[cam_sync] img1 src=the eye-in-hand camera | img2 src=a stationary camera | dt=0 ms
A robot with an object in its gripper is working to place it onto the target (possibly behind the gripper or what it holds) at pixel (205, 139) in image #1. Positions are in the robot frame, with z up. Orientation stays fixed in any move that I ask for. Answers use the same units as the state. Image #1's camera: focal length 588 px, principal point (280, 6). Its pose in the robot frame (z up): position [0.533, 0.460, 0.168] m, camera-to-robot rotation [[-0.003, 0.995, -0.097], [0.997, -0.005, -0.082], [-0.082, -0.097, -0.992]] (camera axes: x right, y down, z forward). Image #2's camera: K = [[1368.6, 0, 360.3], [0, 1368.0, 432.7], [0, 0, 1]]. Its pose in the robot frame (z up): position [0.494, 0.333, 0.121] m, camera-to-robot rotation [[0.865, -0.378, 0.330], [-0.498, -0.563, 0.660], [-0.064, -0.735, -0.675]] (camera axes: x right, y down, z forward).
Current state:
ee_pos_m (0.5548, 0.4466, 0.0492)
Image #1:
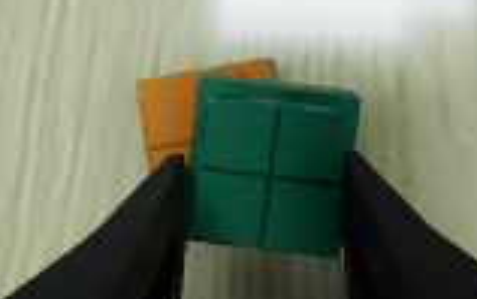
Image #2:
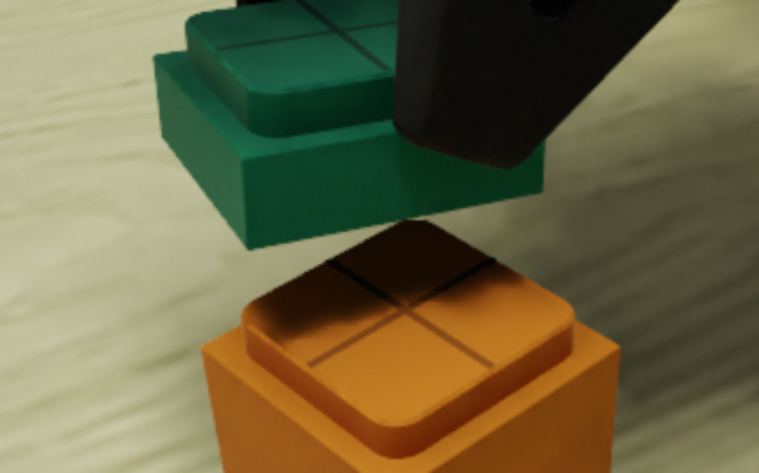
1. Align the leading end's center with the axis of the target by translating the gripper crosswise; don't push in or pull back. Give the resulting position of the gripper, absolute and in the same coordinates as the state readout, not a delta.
(0.5528, 0.4311, 0.0492)
